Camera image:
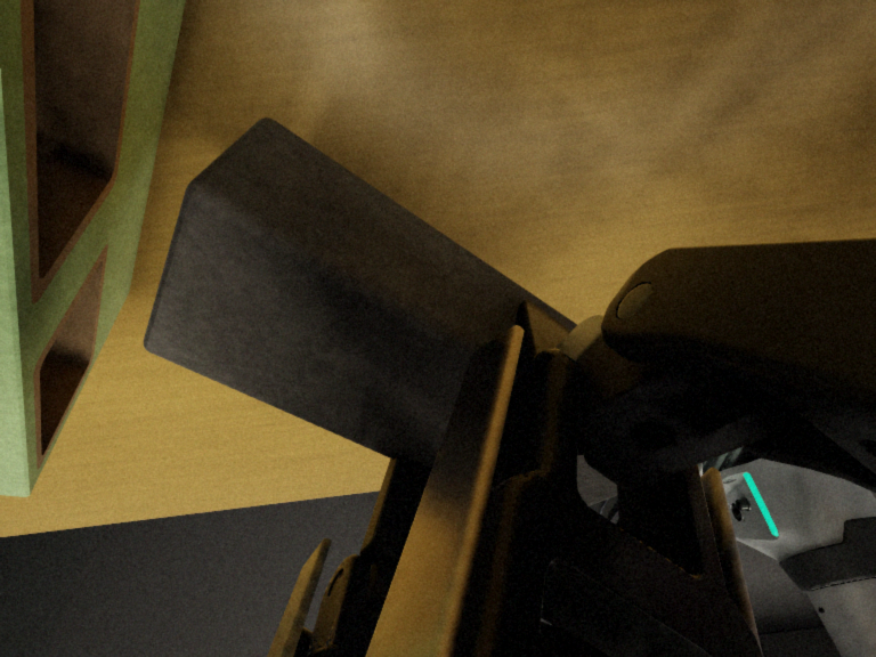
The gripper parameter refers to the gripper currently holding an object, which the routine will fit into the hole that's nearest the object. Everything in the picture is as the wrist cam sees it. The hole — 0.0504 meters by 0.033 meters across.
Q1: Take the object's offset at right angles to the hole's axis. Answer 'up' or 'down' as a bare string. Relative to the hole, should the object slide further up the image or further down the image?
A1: up
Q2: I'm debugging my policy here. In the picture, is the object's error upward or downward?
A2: Downward
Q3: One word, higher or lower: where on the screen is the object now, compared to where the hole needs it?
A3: lower
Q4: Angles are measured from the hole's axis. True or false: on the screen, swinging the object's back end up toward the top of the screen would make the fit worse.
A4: False
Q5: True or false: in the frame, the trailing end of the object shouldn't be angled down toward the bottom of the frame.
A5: True
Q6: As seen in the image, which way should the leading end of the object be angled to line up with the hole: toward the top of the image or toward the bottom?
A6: bottom
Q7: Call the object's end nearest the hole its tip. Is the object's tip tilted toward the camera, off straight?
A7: No.
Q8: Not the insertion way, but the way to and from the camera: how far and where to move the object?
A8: 17 mm closer to the camera
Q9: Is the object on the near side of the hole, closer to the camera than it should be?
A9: No
